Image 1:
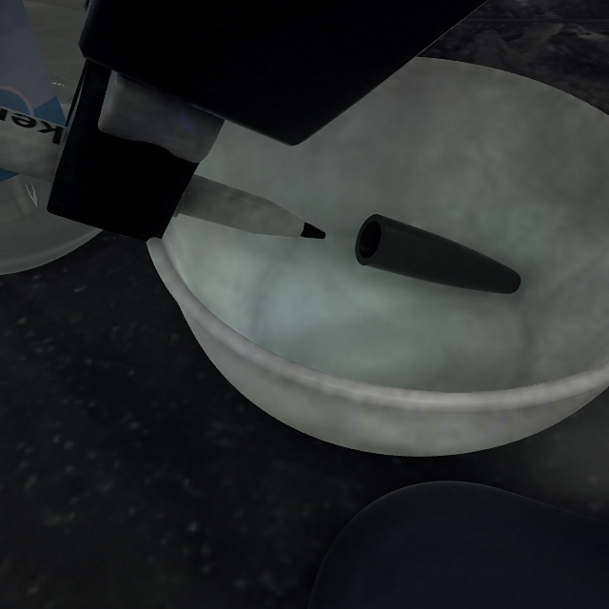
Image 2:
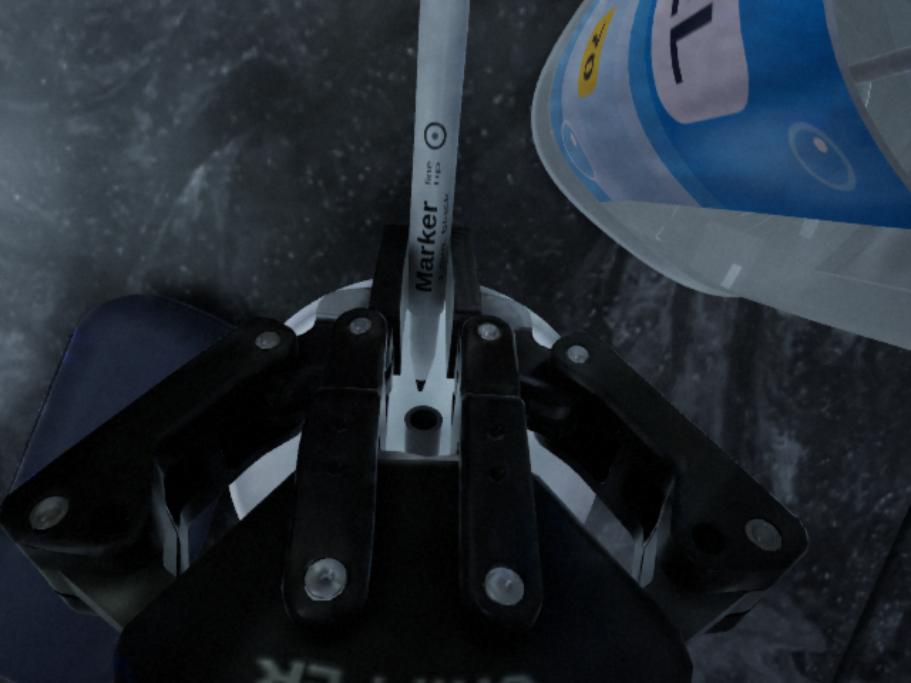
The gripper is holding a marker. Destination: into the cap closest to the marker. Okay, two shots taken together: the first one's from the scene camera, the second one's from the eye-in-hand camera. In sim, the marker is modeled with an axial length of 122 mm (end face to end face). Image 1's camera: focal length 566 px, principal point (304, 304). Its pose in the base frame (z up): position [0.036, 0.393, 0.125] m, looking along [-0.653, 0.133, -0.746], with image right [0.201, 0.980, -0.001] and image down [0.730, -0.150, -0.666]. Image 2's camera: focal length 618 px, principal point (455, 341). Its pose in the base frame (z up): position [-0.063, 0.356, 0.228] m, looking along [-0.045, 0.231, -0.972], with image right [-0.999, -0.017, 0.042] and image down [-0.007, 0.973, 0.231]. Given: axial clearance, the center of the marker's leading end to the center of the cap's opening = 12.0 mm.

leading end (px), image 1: (325, 236)
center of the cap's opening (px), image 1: (369, 239)
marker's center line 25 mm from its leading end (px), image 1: (226, 205)
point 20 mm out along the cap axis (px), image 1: (297, 217)
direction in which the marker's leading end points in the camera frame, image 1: [0.88, 0.21, 0.43]
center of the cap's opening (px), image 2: (423, 419)
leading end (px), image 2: (420, 391)
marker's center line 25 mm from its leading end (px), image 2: (423, 332)
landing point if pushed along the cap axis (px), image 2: (419, 415)
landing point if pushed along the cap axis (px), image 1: (368, 248)
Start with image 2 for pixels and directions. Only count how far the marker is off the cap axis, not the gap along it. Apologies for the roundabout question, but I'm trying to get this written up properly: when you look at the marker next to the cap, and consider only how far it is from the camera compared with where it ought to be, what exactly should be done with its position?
Move it closer to the camera
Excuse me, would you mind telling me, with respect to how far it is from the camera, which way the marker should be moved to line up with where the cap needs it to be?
Nearer the camera
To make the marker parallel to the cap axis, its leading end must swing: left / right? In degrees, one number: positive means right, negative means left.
0.8
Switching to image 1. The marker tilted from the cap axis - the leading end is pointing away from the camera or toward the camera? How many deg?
0.7 degrees toward
